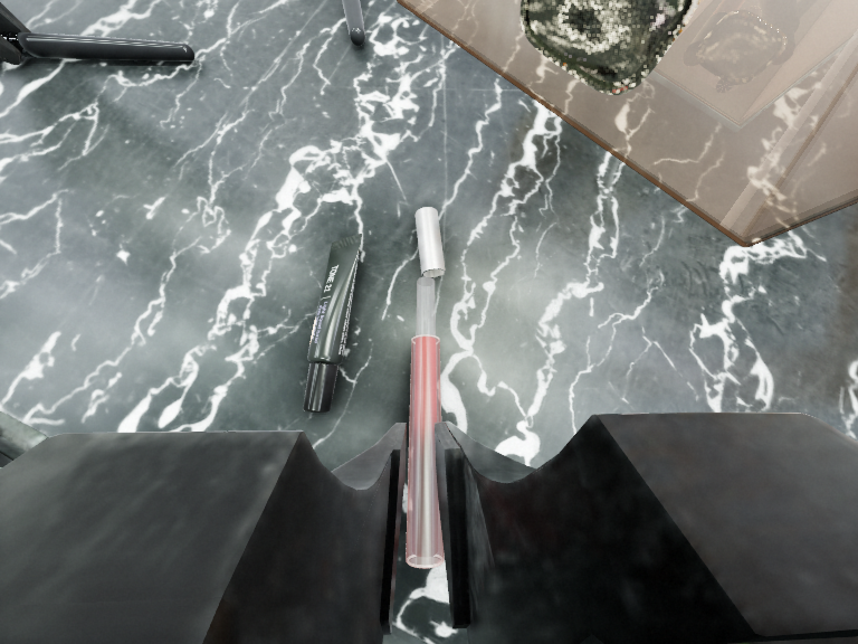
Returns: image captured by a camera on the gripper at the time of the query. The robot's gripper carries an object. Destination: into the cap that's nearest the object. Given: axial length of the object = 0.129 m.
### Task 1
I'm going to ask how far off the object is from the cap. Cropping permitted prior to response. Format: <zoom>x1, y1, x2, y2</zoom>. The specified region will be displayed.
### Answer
<zoom>350, 260, 470, 380</zoom>
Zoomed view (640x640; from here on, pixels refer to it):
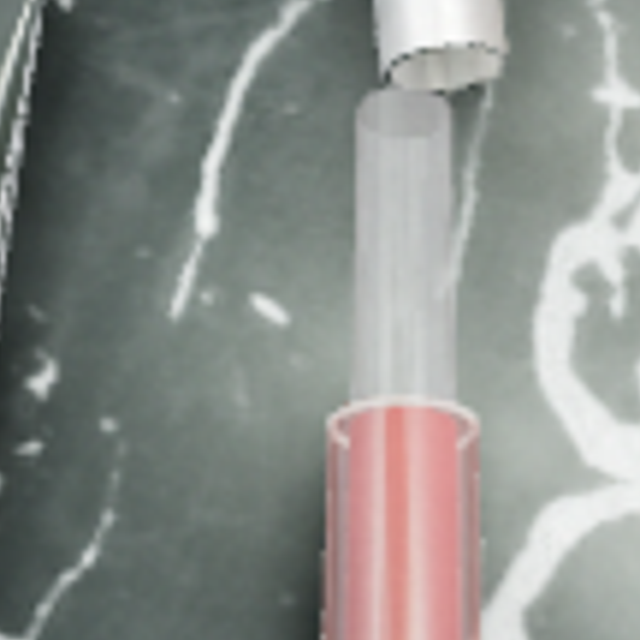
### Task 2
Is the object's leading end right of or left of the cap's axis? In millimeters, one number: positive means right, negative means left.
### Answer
-5.0
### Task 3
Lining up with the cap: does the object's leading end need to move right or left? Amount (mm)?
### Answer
Right, 5.0 mm
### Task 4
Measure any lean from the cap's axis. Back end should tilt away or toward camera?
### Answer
away
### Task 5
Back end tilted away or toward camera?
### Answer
toward
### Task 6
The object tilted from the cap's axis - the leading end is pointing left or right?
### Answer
Right
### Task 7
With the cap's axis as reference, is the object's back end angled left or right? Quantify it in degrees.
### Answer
Left, 5°
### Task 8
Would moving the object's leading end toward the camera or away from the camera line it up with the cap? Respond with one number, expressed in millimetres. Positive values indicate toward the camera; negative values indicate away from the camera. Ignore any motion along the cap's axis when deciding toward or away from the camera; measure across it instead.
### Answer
1.4
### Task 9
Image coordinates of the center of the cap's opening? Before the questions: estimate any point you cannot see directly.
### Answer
(444, 69)
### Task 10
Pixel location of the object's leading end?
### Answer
(404, 113)
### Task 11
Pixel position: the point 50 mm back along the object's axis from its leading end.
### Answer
(402, 554)
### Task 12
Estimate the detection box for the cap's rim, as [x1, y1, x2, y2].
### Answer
[391, 47, 498, 89]
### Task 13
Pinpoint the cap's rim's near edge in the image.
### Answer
(443, 48)
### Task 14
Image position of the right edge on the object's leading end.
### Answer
(451, 111)
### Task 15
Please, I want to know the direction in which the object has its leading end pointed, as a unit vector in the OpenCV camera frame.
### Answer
[0.00, -0.90, 0.43]
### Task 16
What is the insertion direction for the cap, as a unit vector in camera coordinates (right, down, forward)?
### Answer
[-0.11, -0.97, 0.21]
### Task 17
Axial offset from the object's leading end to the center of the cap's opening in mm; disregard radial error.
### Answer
4.0 mm
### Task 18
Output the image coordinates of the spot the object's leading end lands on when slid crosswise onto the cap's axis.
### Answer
(448, 103)
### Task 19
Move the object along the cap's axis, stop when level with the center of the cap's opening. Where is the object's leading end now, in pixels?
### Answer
(400, 79)
